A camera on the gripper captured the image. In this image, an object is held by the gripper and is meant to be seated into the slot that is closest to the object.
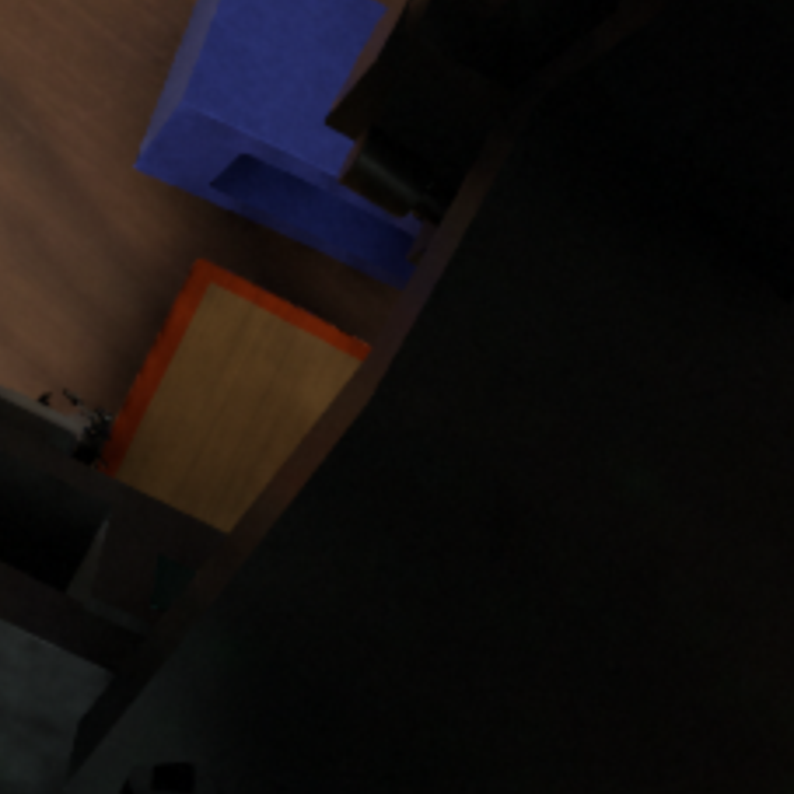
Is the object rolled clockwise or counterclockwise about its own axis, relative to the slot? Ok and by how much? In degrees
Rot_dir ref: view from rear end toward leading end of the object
9.6° counterclockwise

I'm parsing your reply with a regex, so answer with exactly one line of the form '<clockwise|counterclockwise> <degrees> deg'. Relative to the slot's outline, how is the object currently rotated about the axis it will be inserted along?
counterclockwise 9.6 deg

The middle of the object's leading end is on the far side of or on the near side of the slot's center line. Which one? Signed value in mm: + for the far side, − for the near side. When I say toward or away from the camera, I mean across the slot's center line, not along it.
6.8

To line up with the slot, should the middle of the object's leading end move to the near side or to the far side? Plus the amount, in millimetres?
6.8 mm to the near side

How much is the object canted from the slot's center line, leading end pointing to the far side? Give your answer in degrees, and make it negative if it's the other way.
-0.5

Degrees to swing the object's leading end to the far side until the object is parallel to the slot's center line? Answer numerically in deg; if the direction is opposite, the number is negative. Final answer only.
0.5

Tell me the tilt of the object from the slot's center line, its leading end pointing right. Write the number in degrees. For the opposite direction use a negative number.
8.9

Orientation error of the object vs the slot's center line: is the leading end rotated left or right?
right

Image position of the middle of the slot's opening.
(371, 239)

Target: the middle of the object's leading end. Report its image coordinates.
(337, 341)

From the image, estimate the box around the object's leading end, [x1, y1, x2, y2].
[185, 253, 488, 421]

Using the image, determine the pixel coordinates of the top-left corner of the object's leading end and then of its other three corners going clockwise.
(199, 253), (488, 410), (453, 421), (185, 278)

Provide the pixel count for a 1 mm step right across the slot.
5.1

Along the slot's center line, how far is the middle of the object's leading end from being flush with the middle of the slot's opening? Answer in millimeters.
20.4 mm

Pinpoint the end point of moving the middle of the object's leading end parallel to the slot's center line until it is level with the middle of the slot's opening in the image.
(359, 252)
